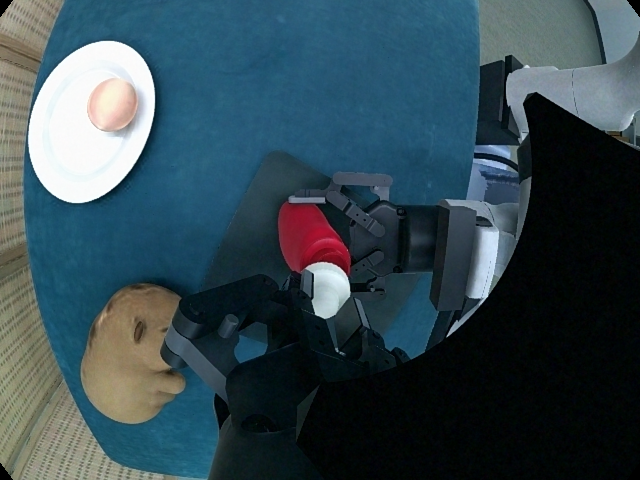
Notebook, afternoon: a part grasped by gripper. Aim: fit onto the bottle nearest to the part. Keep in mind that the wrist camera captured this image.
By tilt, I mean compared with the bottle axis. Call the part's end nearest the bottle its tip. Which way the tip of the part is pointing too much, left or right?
It points too much to the right.

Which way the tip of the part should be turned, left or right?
It should be turned to the left.

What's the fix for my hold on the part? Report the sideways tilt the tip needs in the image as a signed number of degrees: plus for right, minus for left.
-14.9°

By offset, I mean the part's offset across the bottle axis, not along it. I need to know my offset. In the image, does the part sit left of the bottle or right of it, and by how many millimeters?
Left of it, 9 mm

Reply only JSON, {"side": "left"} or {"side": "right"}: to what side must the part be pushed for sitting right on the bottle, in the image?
{"side": "right"}

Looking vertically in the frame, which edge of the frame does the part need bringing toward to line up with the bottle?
The top edge

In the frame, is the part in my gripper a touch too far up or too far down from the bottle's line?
down
